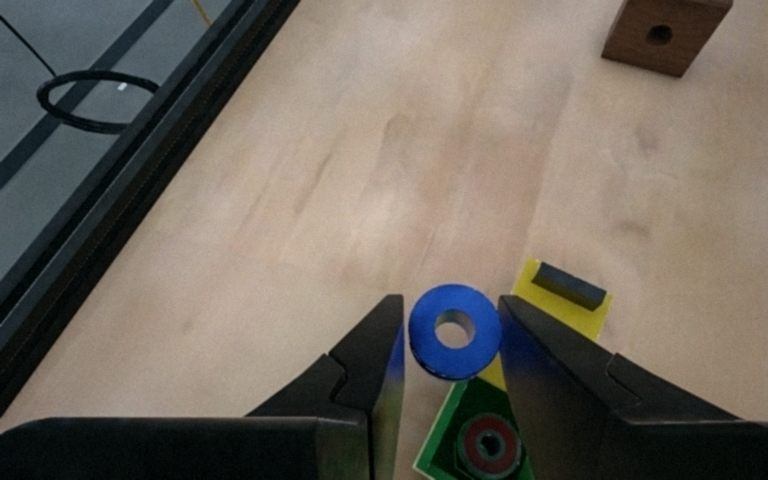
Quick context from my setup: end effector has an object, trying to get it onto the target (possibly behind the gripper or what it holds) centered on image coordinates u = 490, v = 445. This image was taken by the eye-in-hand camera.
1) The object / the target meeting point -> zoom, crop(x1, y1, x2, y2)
crop(280, 150, 610, 480)
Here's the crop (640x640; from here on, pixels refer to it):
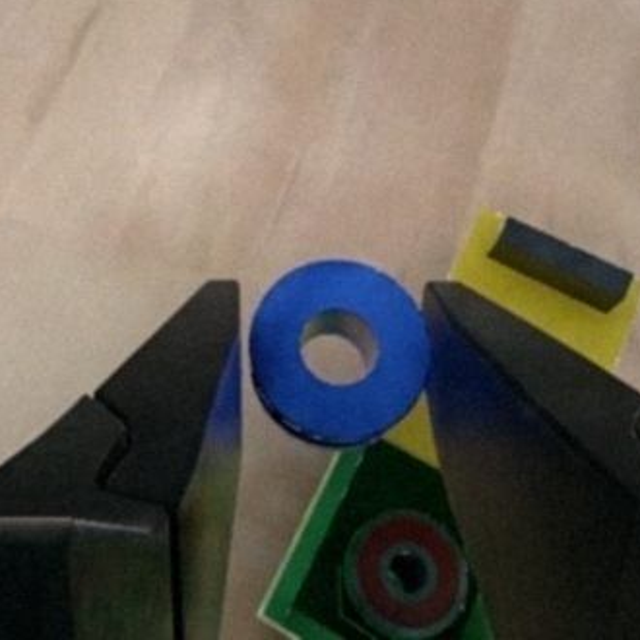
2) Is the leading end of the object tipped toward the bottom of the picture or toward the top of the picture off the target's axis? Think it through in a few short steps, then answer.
Leading end at (330, 368)
10 mm back along its center line: (336, 352)
If it were straight, that would be at (338, 345)
The difference has a component of 7.0 px toward the bottom of the picture
At about 8.61 px/mm, that's 7.0 / 8.61 = 0.8 mm
Its back end leans asin(0.8 / 10) = 5° that way, so its leading end points toward the top of the picture
Final answer: Up
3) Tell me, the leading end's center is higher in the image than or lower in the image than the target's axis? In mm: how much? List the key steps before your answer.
Leading end at (330, 368), target at (408, 572)
Gap along the axis ≈ 44.7 mm
Pushed straight on, it lands at (304, 436)
Its miss has a component of 136.2 px toward the top of the picture
Scale that way ≈ 6.47 px/mm
Offset = 136.2 / 6.47 = 21.1 mm
Final answer: 21.1 mm higher
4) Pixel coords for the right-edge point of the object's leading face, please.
(411, 367)
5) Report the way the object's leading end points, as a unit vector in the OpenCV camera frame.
[0.06, 0.38, 0.92]
